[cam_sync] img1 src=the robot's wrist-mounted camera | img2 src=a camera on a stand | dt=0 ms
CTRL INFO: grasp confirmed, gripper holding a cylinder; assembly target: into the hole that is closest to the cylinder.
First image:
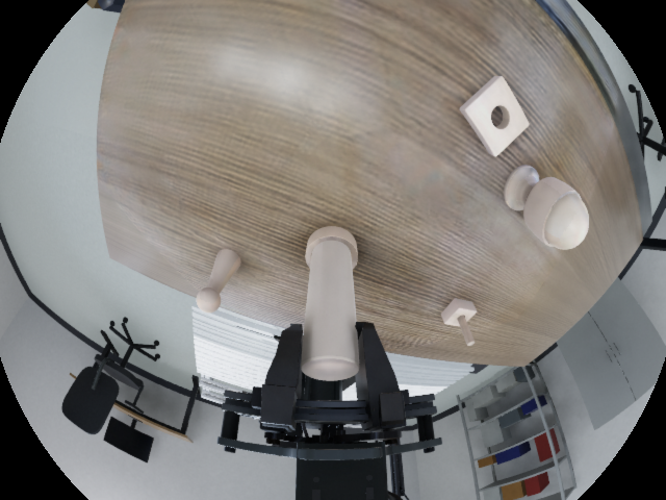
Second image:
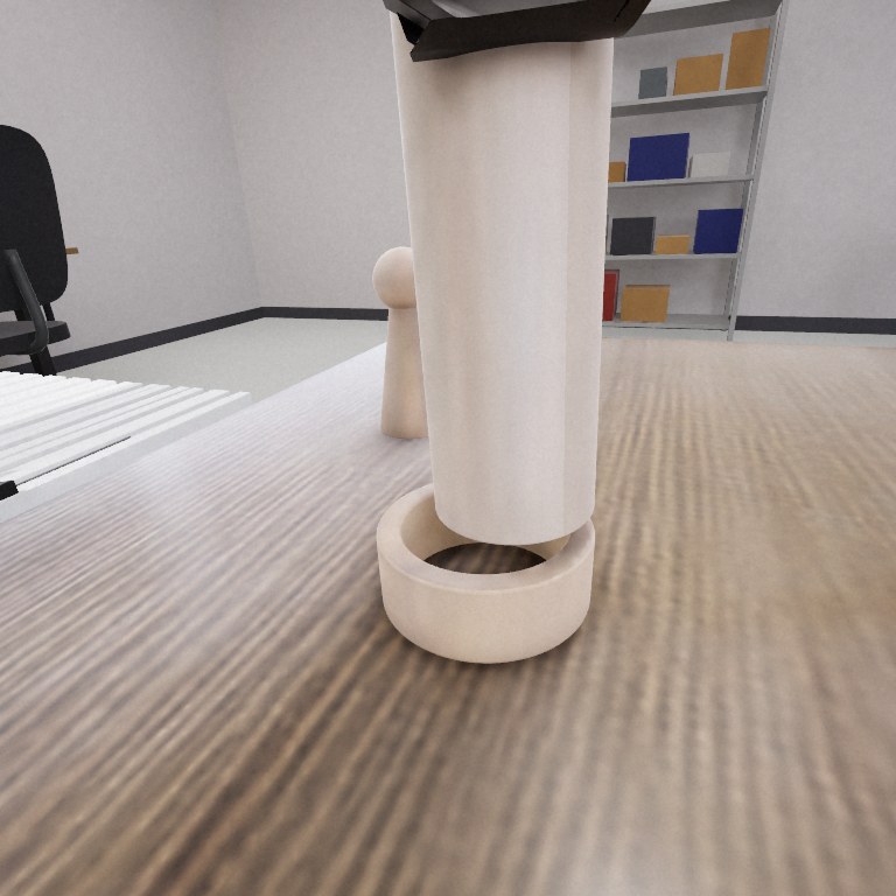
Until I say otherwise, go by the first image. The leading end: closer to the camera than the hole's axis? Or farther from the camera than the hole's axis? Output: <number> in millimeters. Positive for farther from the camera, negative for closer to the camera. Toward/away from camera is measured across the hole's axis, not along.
-5.6
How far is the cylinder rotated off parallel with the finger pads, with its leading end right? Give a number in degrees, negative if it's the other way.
1
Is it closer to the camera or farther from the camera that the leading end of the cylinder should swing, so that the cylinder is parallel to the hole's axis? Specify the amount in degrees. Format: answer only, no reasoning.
Farther, 2°
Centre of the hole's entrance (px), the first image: (331, 258)
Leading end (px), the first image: (331, 255)
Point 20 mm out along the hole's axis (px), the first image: (331, 276)
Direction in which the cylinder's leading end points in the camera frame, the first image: [0.00, -0.62, 0.79]
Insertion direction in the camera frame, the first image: [0.01, -0.59, 0.81]
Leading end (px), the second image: (513, 502)
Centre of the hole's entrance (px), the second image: (484, 521)
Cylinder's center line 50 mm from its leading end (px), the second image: (504, 210)
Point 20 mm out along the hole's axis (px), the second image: (482, 422)
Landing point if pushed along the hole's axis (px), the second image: (513, 519)
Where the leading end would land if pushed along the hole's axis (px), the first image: (331, 252)
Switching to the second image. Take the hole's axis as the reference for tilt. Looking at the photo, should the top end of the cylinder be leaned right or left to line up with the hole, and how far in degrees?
Right, 2°
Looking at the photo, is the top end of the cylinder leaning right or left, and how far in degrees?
Left, 2°
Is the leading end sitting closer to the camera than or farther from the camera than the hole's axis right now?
Farther
